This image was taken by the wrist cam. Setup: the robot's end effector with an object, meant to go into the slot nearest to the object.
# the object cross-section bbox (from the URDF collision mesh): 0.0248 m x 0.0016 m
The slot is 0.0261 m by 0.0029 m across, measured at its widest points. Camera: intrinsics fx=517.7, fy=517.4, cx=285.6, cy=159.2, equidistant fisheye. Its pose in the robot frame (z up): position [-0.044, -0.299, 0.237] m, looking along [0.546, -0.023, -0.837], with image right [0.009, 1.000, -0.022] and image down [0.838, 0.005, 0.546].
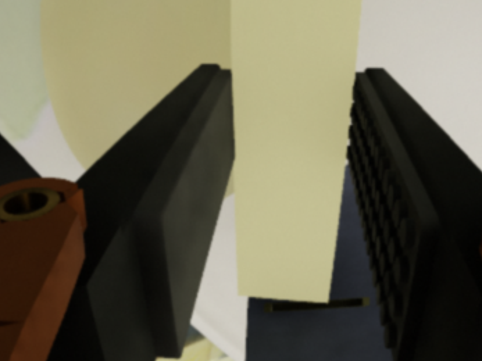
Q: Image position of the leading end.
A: (283, 298)
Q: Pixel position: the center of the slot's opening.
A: (317, 305)
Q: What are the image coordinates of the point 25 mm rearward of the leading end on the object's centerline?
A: (286, 229)
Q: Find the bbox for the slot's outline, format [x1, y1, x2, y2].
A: [271, 298, 363, 311]
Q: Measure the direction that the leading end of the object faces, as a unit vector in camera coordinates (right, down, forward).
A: [-0.03, 0.84, 0.54]
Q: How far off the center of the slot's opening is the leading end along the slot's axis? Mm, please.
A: 5 mm
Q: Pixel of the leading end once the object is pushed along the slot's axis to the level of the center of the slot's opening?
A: (284, 310)
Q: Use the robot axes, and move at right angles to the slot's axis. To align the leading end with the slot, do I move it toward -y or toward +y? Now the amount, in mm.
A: 9 mm +y
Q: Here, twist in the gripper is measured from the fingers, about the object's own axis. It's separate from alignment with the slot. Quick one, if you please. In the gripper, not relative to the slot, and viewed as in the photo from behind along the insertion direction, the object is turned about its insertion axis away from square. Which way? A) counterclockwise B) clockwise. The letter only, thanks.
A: B
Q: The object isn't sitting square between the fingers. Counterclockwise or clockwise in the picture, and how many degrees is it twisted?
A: Clockwise, 3°
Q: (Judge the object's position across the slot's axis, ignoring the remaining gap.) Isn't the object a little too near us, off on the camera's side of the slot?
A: Yes
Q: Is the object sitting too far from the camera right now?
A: No
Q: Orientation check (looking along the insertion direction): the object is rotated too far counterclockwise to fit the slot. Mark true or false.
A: False
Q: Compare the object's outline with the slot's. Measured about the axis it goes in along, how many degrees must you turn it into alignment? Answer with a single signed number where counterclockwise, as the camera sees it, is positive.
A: +6 degrees
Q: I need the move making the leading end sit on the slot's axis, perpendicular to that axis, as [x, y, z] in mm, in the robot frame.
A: [-0.5, 9.3, -1.7]
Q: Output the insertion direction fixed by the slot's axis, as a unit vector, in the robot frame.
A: [1.00, 0.05, 0.00]
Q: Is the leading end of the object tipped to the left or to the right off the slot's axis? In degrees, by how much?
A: 5 degrees left
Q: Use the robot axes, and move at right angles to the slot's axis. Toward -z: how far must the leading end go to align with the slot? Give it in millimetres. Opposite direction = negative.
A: +2
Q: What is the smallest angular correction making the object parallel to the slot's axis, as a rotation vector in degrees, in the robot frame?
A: [0, 0, 5]
